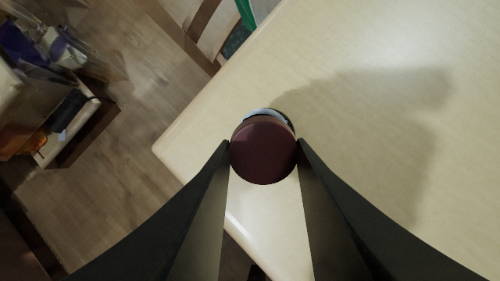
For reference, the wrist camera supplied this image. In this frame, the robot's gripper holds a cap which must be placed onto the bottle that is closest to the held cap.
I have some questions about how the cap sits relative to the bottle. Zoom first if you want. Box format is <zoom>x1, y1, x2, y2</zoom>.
<zoom>170, 80, 330, 240</zoom>
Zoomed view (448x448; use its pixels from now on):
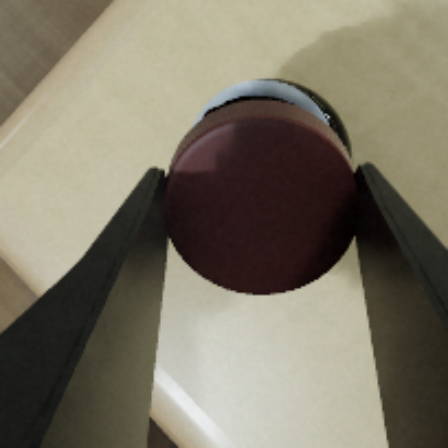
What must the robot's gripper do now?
Tilt the cap's rear end 6° left and 25° toward the top of the picture, pivoting on its leading end. Move the cap 1.8 mm left and 9.3 mm toward the top of the picture. Then guide it straight on.
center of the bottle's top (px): (258, 152)
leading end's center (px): (260, 189)
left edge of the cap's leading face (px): (167, 194)
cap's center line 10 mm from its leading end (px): (260, 209)
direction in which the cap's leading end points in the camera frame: [0.05, -0.36, 0.93]
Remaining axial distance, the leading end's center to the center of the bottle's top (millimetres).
Can't tell exactly from nearly end-on: about 5 to 21 mm. A look from the side would help.
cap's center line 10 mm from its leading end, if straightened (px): (255, 188)
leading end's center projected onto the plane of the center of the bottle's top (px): (266, 191)
